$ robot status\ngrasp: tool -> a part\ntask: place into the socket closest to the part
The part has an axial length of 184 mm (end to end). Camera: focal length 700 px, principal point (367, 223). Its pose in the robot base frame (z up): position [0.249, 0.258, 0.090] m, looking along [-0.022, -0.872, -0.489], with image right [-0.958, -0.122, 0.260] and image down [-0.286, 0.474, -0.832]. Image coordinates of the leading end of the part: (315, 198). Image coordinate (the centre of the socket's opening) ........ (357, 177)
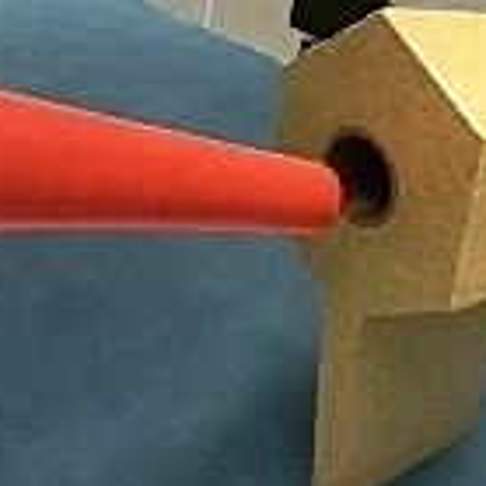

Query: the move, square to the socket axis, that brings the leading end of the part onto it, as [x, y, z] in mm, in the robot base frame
[0.1, -0.1, 1.8]
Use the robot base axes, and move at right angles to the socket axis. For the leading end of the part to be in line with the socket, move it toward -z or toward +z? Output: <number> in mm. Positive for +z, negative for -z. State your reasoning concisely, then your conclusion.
Move toward the bottom of the picture ≈ -1.5 mm, along [-0.45, 0.39, -0.80]
Move away from the viewer ≈ -1.0 mm, along [0.60, -0.53, -0.60]
z: -1.5 × -0.8 + -1.0 × -0.6 = 1.8 mm
=> 1.8
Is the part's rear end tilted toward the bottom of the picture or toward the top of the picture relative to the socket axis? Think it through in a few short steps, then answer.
Leading end at (315, 198)
30 mm back along its center line: (63, 166)
If it were straight, that would be at (43, 249)
The difference has a component of 76.5 px toward the top of the picture
At about 12.12 px/mm, that's 76.5 / 12.12 = 6.3 mm
Its rear end leans asin(6.3 / 30) = 12° that way, so its leading end points toward the bottom of the picture
=> Up
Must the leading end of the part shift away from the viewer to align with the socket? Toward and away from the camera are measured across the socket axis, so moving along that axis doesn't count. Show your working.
Leading end at (315, 198), socket at (357, 177)
Gap along the axis ≈ 6.1 mm
Pushed straight in, it lands at (354, 191)
Its miss has a component of 5.7 px away from the viewer
Scale that way ≈ 5.6 px/mm
Offset = 5.7 / 5.6 = 1.0 mm
=> No
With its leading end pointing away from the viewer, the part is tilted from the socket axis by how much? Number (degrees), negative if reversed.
10
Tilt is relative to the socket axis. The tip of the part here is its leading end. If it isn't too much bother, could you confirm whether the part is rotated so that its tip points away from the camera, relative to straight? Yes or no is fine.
Yes
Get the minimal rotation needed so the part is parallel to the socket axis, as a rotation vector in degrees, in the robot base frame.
[-12, 10, -1]
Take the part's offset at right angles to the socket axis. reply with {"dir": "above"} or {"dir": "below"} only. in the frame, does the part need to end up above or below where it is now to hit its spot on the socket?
{"dir": "above"}
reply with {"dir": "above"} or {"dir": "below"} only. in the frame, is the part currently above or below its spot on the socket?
{"dir": "below"}
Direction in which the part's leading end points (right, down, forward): [0.62, 0.06, 0.78]
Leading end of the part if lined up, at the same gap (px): (318, 184)
